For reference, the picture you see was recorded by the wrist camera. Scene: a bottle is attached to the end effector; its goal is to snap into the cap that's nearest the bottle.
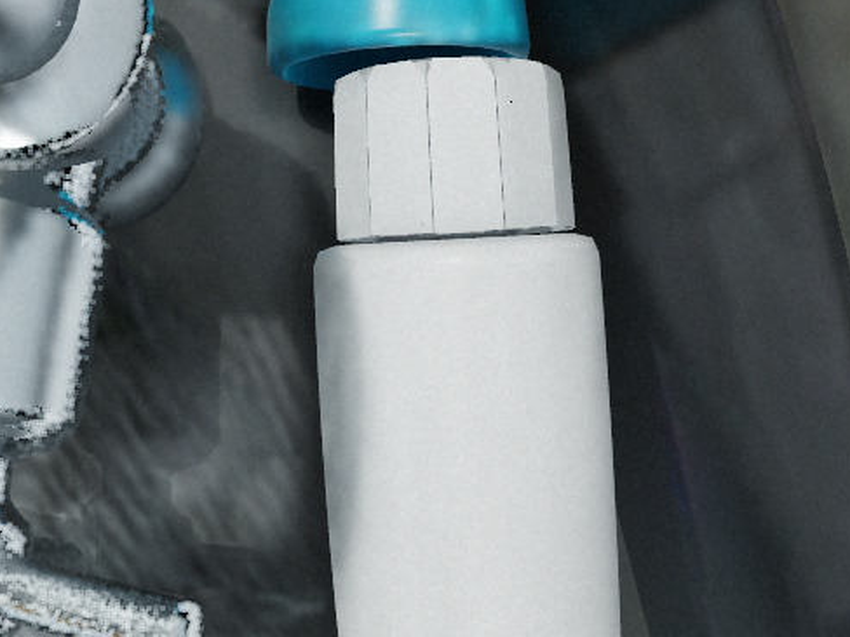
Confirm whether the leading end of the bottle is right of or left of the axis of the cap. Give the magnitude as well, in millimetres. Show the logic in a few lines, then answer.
Leading end at (446, 84), cap at (399, 70)
Gap along the axis ≈ 3.0 mm
Pushed straight in, it lands at (445, 64)
Its miss has a component of 45.7 px right
Scale that way ≈ 6.74 px/mm
Offset = 45.7 / 6.74 = 6.8 mm
So: Right, 6.8 mm
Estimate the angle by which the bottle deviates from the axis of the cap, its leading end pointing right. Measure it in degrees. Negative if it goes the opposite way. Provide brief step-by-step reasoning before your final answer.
Leading end at (446, 84)
50 mm back along its center line: (466, 427)
If it were straight, that would be at (474, 423)
The difference has a component of 8.7 px left
At about 7.12 px/mm, that's 8.7 / 7.12 = 1.2 mm
Its tail end leans asin(1.2 / 50) = 1° that way, so its leading end points right
So: 1
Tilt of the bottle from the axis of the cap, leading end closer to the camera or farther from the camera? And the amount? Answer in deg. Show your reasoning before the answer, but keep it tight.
Leading end at (446, 84)
50 mm back along its center line: (466, 427)
If it were straight, that would be at (474, 423)
The difference has a component of 4.0 px closer to the camera
At about 1.65 px/mm, that's 4.0 / 1.65 = 2.4 mm
Its tail end leans asin(2.4 / 50) = 3° that way, so its leading end points farther from the camera
So: Farther, 3°
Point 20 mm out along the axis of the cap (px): (408, 203)
